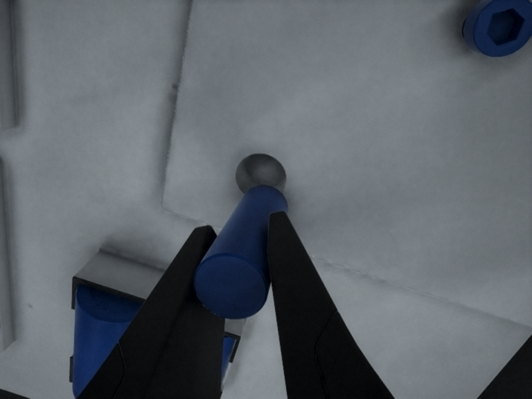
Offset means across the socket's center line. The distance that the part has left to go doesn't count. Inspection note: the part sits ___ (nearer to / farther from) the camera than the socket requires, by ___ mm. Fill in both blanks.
Farther from, 8 mm
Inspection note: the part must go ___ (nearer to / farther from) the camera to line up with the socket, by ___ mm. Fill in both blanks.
Nearer to, 8 mm
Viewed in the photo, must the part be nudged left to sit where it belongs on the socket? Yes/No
Yes
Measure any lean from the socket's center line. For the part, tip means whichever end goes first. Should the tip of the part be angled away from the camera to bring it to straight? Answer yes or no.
no
